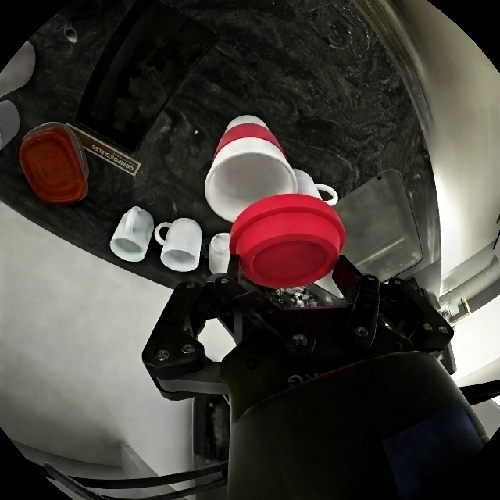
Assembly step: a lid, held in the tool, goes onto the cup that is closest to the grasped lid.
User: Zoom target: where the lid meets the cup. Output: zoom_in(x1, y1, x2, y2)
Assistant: zoom_in(190, 100, 400, 310)
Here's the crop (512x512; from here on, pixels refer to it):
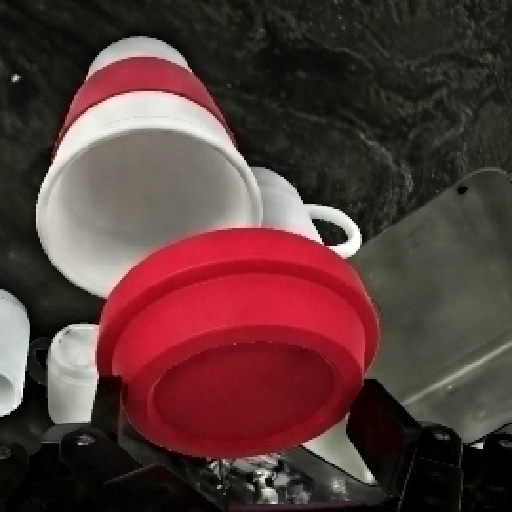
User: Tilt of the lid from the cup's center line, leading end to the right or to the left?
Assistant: Right
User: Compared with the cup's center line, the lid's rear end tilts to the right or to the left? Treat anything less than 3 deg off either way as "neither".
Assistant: neither
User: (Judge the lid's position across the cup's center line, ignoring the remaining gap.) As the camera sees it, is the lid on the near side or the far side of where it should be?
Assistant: the far side
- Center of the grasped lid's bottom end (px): [235, 333]
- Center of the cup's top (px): [150, 226]
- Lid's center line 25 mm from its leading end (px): [244, 393]
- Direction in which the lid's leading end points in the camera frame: [0.00, -0.80, 0.60]
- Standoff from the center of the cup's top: 47.5 mm
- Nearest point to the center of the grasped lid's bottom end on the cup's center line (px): [156, 312]
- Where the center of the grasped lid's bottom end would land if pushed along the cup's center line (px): [217, 248]
